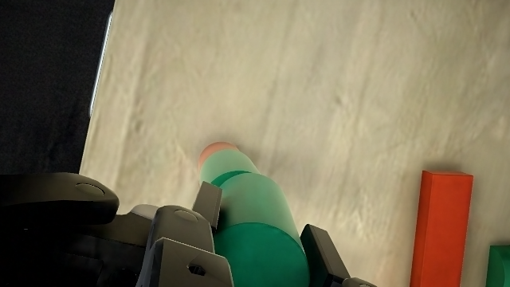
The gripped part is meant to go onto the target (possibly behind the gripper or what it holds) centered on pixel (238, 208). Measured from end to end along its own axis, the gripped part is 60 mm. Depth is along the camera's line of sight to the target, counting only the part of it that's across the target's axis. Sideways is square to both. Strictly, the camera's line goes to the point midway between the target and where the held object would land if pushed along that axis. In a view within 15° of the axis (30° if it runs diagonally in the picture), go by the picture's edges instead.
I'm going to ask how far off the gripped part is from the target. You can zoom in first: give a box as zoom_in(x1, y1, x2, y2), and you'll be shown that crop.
zoom_in(140, 97, 330, 287)
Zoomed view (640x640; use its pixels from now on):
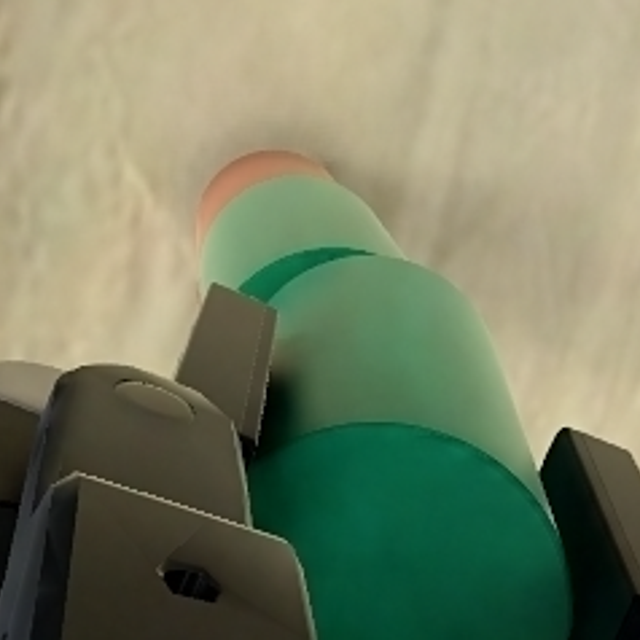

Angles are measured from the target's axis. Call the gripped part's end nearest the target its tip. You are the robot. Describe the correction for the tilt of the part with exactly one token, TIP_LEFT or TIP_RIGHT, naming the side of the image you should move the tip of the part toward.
TIP_LEFT

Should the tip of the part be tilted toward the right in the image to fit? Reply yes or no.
no

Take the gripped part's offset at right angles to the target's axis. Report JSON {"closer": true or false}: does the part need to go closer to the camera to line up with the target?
{"closer": true}

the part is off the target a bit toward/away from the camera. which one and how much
away, 1.7 mm
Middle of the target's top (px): (332, 375)
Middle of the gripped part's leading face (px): (369, 381)
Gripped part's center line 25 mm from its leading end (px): (371, 456)
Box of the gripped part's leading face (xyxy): [239, 254, 498, 505]
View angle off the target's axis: 17°
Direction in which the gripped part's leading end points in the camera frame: [-0.02, -0.14, 0.99]
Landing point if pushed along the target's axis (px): (367, 376)
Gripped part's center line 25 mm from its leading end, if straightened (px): (400, 454)
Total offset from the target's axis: 4.0 mm
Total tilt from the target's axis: 6°
